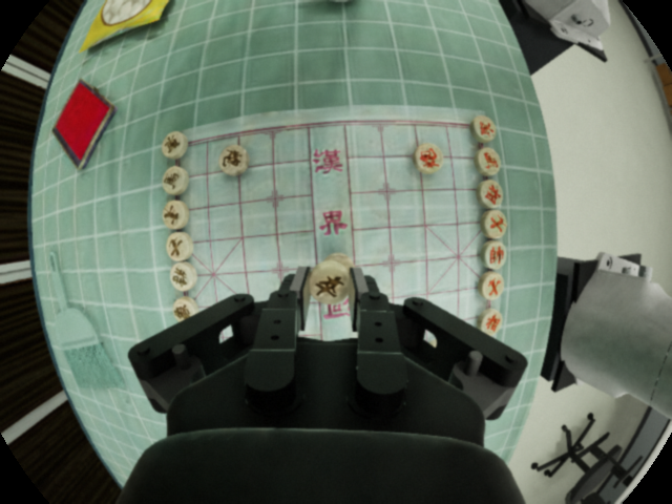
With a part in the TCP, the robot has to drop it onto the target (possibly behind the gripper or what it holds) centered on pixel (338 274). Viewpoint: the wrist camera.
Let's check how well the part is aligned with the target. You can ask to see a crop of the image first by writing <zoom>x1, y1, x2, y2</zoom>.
<zoom>290, 230, 400, 340</zoom>
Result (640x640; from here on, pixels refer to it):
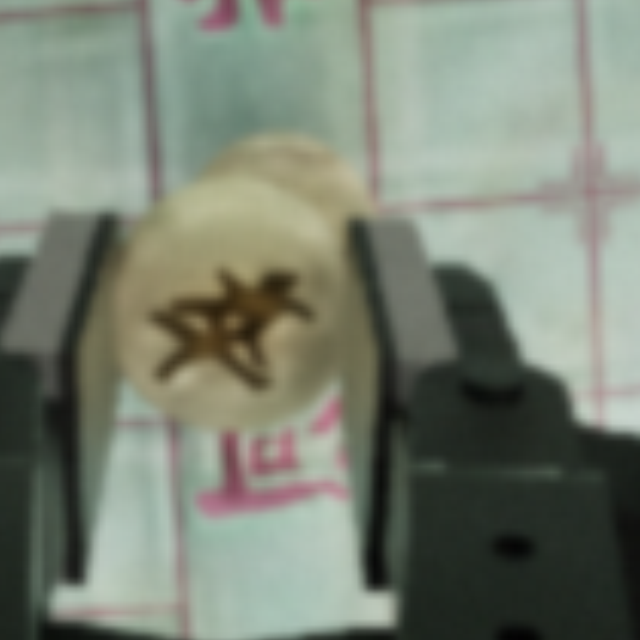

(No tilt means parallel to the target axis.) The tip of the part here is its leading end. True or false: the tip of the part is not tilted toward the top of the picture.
False

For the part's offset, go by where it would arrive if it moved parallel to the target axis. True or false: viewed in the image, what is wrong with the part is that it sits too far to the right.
False

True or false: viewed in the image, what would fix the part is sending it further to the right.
True
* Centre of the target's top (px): (283, 259)
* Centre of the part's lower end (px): (231, 287)
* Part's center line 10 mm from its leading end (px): (230, 326)
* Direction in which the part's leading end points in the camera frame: [-0.01, -0.28, 0.96]
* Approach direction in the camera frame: [-0.01, -0.09, 1.00]

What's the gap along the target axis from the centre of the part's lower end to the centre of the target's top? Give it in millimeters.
Can't tell exactly when looking along the axis: roughly 4 to 23 mm. A look from the side would settle it.
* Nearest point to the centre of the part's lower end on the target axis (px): (286, 291)
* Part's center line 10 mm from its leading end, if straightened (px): (230, 306)
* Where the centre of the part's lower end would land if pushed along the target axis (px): (234, 255)
